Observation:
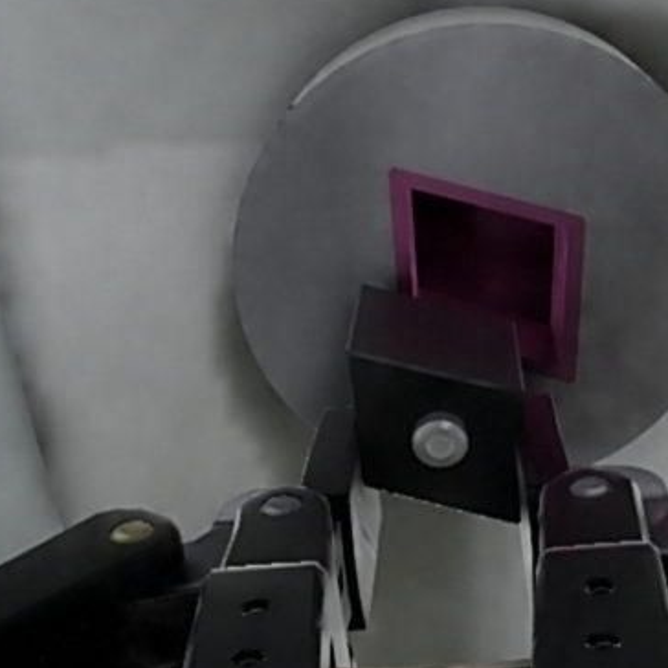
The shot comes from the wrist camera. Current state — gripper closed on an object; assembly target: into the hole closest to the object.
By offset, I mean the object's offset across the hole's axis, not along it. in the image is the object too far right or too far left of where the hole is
too far left
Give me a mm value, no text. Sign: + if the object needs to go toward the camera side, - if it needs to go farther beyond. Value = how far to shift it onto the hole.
13.6
